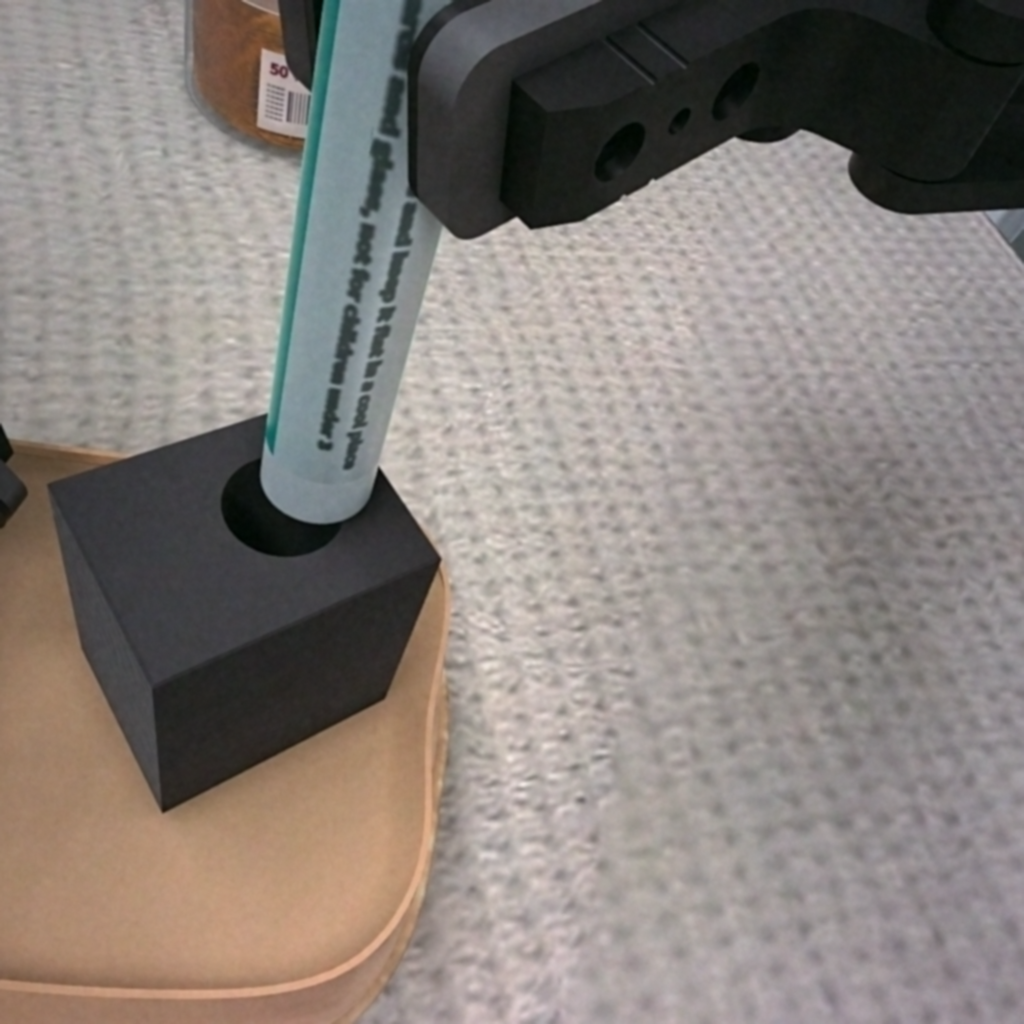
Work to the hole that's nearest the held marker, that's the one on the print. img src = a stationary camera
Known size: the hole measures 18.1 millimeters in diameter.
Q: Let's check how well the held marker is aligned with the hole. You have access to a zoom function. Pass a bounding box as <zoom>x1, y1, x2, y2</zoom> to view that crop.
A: <zoom>10, 150, 570, 710</zoom>
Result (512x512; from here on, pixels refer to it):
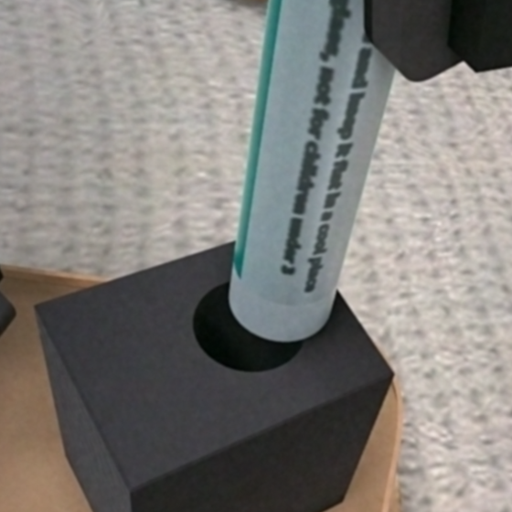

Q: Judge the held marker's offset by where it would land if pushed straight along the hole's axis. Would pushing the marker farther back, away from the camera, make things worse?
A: Yes

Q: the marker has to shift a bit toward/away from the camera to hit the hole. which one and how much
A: toward, 4.7 mm

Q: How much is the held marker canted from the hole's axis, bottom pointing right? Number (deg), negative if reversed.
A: -1

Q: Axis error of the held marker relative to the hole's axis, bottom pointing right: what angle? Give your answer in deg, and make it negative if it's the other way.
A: -1

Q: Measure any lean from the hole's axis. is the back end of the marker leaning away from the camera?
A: yes

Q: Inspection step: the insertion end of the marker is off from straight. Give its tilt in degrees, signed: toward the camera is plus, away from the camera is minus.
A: 3°

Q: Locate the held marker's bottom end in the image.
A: (280, 302)

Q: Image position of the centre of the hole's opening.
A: (250, 324)

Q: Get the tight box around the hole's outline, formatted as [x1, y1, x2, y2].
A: [192, 279, 307, 372]

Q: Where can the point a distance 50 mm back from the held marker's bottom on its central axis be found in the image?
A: (331, 52)

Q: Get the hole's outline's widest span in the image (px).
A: 115 px

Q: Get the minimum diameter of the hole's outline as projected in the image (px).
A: 92 px

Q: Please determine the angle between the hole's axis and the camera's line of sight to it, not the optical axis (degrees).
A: 34°

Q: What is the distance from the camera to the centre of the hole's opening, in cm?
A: 14.6 cm

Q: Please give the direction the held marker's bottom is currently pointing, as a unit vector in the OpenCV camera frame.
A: [-0.28, 0.59, 0.76]

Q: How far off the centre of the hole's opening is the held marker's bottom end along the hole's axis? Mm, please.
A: 0.8 mm

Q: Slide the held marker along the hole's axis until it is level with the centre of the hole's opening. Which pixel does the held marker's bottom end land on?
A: (280, 304)

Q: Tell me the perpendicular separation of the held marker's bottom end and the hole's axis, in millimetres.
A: 6.3 mm
